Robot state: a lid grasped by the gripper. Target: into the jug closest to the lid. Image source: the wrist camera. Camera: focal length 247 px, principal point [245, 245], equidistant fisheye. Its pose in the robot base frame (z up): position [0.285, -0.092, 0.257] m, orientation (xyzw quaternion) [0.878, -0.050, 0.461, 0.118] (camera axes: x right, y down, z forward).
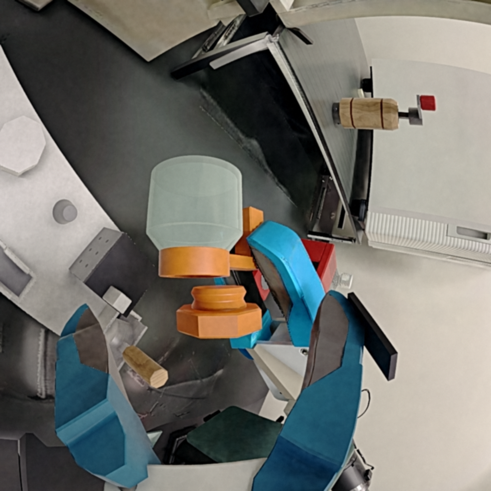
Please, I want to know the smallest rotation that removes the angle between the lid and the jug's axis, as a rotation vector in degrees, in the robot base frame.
[-2, 0, -3]
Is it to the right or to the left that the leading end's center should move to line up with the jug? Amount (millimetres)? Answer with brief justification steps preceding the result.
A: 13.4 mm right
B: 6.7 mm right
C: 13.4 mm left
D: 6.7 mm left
Leading end at [218, 286], jug at [194, 276]
Gap along the axis ≈ 6.0 mm
Pushed straight in, it lands at [218, 276]
Its miss has a component of 24.1 px to the right
Scale that way ≈ 1.8 px/mm
Offset = 24.1 / 1.8 = 13.4 mm
Final answer: C
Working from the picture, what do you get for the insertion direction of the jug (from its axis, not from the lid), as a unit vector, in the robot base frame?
[0.31, 0.91, -0.27]
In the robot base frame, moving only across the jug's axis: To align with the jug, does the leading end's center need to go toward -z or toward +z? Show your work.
Move to the right ≈ -13.4 mm, along [0.69, -0.02, 0.72]
Move away from the viewer ≈ 4.5 mm, along [0.65, -0.41, -0.63]
z: -13.4 × 0.72 + 4.5 × -0.63 = -12.5 mm
Final answer: -z
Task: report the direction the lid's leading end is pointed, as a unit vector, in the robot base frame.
[0.26, 0.94, -0.23]
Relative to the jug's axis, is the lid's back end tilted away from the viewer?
yes
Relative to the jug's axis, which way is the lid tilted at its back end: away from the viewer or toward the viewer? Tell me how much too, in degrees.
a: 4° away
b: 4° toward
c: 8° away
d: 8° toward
a
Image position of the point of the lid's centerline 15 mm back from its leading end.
[219, 313]
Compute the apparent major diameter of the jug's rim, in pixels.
55
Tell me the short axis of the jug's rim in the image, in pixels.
3
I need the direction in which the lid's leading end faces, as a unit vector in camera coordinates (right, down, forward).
[-0.03, -0.99, 0.10]
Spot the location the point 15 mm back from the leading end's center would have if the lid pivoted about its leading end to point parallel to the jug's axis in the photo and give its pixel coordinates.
[219, 314]
